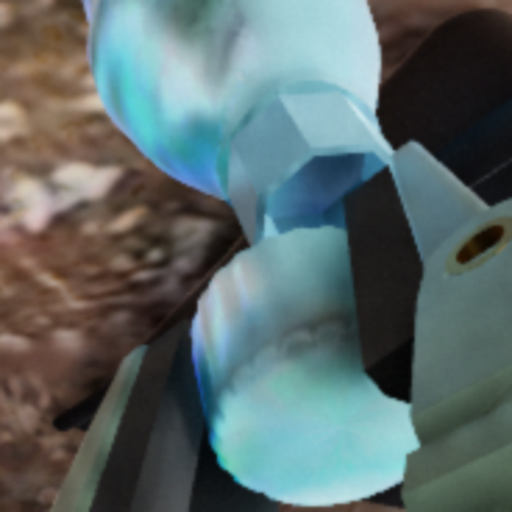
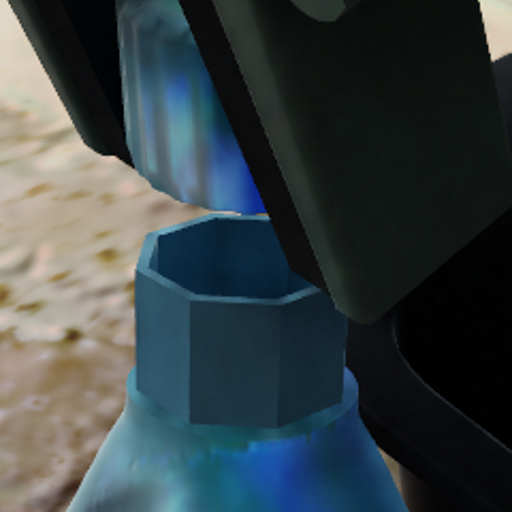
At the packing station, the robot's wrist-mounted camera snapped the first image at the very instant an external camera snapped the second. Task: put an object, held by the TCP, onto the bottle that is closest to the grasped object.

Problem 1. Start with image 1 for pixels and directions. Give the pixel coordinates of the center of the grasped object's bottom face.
[308, 324]
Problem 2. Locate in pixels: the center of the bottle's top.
[334, 216]
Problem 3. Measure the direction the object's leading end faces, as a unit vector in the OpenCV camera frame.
[-0.23, -0.59, 0.77]
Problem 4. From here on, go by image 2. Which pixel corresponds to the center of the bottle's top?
[244, 256]
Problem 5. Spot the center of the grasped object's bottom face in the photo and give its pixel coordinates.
[273, 142]
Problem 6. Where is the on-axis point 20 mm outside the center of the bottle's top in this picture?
[248, 96]
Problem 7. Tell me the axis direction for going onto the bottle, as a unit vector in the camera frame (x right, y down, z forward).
[-0.01, 0.90, 0.44]
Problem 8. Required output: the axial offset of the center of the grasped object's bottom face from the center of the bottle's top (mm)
18.5 mm
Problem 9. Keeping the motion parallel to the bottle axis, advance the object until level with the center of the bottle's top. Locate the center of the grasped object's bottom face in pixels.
[269, 294]
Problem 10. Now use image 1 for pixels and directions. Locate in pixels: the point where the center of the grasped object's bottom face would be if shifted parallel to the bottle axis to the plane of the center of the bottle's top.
[270, 243]
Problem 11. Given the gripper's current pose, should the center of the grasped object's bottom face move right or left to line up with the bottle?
Right
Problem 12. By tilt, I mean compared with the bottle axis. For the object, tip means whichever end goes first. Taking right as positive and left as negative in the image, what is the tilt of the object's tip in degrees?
5°
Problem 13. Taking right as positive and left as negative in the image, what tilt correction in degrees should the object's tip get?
-5°
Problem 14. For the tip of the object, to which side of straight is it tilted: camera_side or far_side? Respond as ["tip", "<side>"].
["tip", "far_side"]
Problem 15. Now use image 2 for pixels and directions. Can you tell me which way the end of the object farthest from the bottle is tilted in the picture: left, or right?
Left
